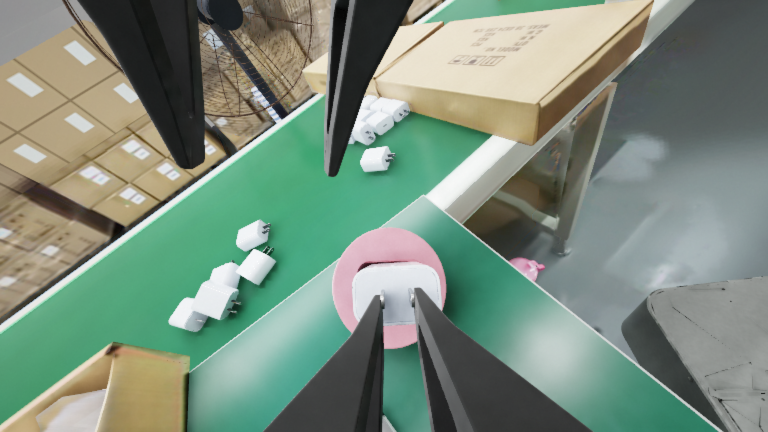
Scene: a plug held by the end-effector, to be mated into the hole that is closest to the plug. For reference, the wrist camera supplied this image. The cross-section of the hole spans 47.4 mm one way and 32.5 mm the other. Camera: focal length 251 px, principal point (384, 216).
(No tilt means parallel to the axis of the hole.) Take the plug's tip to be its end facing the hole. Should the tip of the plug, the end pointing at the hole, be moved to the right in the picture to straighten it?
No
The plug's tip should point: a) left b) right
a
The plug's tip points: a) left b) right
b
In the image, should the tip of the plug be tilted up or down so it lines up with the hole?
down
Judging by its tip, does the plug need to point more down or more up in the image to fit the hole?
down
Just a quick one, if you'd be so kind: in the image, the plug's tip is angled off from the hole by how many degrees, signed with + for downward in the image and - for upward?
-6°
